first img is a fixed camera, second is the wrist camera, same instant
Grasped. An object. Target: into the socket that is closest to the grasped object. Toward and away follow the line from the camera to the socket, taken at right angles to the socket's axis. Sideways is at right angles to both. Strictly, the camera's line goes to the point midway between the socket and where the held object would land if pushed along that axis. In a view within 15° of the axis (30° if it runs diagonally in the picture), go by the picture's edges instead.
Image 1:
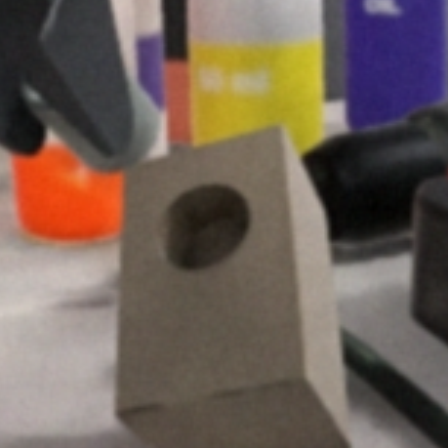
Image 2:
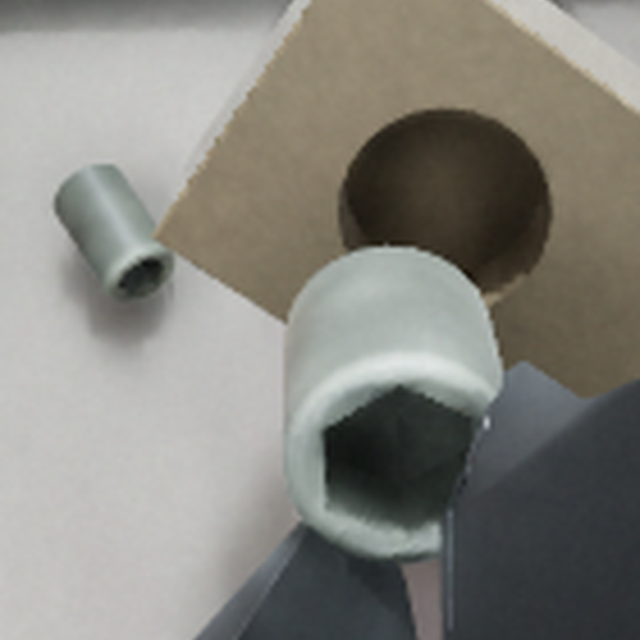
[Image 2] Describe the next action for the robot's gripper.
Swing the object's tail end 4° left and 5° toward the camera, pivoting on its leading end. Move the object 4.2 mm right and 1.9 mm toward the camera. Then push it straight in.
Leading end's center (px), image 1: (120, 136)
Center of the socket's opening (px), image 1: (202, 225)
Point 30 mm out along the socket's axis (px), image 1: (124, 110)
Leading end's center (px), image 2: (388, 338)
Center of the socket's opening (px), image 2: (445, 214)
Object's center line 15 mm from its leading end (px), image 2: (400, 447)
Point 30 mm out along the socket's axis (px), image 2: (453, 349)
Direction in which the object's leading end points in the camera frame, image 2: [-0.08, -0.46, 0.88]
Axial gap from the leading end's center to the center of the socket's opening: 22.9 mm
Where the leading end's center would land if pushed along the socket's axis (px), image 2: (392, 237)
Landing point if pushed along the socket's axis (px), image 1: (179, 219)
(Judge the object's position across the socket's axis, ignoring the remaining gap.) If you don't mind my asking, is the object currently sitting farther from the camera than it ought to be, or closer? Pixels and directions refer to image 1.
farther
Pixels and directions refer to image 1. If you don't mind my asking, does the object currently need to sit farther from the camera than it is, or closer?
closer
